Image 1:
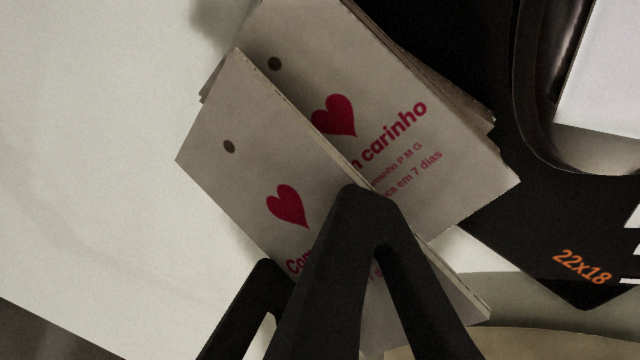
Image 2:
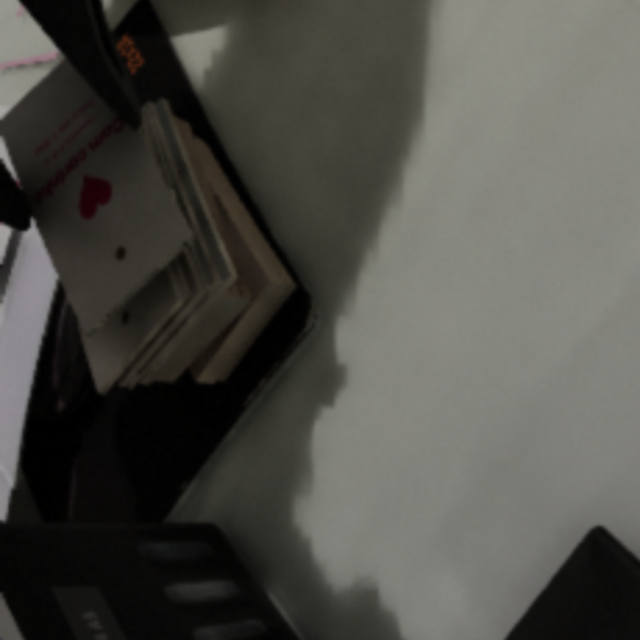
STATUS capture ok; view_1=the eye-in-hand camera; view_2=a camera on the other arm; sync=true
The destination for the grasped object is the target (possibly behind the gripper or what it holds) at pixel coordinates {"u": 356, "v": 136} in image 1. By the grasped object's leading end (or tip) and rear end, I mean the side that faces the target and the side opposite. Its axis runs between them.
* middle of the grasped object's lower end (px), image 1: (314, 221)
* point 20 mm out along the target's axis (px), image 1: (347, 170)
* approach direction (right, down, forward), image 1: [0.19, -0.53, 0.83]
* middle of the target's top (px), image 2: (103, 243)
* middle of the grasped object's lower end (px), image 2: (88, 178)
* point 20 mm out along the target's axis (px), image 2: (62, 228)
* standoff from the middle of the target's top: 21 mm
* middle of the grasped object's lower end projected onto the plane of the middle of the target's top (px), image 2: (132, 197)
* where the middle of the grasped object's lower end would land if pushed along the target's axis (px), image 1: (326, 182)
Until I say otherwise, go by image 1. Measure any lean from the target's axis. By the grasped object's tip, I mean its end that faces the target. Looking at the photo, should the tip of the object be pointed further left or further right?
It should be pointed further left.
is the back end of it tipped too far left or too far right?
left
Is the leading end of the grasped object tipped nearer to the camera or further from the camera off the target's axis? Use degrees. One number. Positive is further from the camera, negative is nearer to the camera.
-5.9
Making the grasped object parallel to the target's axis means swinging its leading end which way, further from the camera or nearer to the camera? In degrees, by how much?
further, 5.9°
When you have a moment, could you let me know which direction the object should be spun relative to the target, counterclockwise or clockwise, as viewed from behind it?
Clockwise
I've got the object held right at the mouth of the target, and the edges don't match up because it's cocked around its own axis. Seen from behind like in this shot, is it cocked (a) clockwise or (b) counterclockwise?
b
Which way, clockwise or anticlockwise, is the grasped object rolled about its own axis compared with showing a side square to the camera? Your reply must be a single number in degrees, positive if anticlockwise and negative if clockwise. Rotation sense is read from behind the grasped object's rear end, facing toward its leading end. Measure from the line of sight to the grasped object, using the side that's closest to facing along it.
-6.2
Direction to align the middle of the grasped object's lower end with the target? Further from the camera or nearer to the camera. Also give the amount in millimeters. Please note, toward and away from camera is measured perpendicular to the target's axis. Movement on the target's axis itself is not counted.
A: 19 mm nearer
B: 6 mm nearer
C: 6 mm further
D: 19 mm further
A
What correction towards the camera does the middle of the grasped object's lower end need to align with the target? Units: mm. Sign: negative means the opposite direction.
19
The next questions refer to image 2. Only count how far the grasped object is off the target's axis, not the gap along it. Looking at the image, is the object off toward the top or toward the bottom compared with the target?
It's off toward the top of the image.
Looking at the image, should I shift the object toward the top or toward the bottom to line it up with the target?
Shift it toward the bottom of the image.
